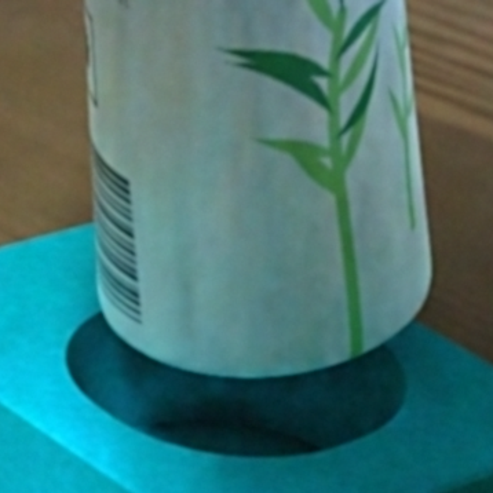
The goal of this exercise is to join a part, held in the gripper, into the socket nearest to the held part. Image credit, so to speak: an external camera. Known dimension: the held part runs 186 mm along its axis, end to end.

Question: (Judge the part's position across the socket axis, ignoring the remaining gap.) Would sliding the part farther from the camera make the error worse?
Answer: Yes
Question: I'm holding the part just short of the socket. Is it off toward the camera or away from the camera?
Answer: It's off away from the camera.
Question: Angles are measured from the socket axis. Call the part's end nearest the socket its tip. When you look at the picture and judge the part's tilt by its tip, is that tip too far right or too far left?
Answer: The tip is too far right.
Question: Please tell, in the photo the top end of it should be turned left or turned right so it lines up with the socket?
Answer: right
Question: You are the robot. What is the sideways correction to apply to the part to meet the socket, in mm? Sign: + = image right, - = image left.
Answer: -2.8 mm
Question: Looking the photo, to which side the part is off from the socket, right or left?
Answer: Right
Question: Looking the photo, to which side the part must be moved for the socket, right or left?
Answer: Left
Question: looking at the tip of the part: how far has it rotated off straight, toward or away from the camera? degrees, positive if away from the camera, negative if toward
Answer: +7°
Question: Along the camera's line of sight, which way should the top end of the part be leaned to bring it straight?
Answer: Away from the camera
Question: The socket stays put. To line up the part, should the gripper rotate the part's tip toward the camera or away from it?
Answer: Rotate the tip 7° toward the camera.
